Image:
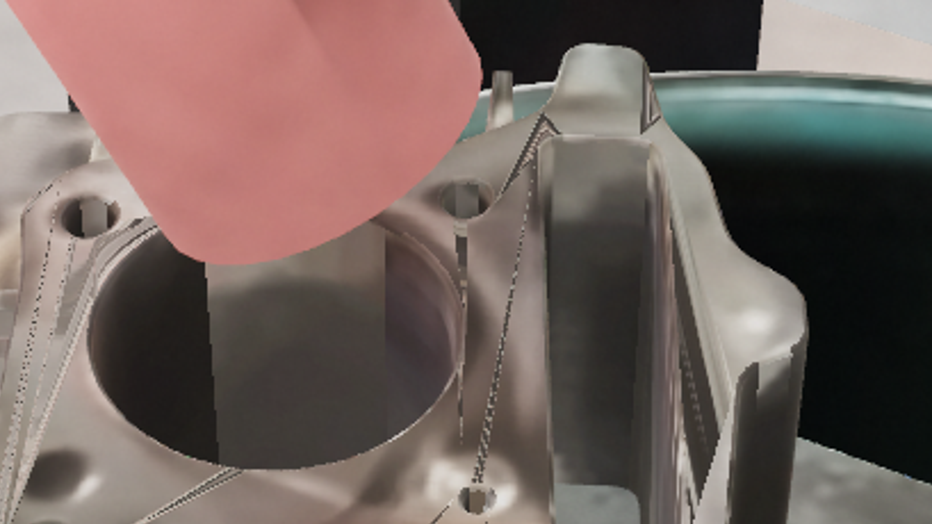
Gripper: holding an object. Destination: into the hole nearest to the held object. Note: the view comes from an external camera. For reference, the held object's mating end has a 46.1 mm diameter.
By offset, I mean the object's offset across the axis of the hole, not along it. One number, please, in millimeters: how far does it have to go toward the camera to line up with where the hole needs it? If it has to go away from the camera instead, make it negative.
+13 mm

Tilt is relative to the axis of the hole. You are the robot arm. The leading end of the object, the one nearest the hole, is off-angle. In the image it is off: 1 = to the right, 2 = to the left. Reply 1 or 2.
1

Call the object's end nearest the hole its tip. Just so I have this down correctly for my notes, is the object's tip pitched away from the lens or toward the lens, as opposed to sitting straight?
Toward

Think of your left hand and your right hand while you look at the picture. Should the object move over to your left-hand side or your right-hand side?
It should move over to the left-hand side.

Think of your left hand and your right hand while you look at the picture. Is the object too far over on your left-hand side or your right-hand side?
It's too far over on the right-hand side.

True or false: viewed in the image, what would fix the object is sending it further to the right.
False
